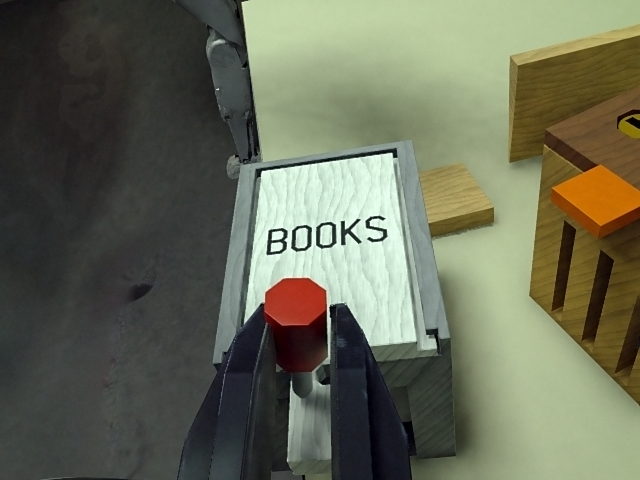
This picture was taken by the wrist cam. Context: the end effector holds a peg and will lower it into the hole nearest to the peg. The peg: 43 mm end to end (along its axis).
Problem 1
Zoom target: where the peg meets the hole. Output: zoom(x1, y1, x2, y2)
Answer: zoom(220, 310, 380, 470)
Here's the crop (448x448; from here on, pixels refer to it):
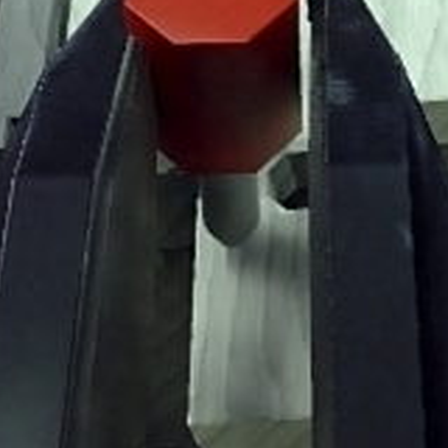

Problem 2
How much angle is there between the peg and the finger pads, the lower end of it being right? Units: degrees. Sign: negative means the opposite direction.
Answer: -3

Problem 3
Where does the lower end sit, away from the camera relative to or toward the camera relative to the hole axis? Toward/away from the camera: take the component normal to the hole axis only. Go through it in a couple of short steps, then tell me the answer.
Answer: Lower end at (232, 236), hole at (298, 174)
Gap along the axis ≈ 1.6 mm
Pushed straight in, it lands at (235, 244)
Its miss has a component of 43.4 px toward the camera
Scale that way ≈ 8.09 px/mm
Offset = 43.4 / 8.09 = 5.4 mm
Answer: toward

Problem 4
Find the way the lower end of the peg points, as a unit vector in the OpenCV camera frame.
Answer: [0.02, 0.71, 0.70]

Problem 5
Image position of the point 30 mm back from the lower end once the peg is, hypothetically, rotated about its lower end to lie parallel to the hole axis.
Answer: (168, 67)
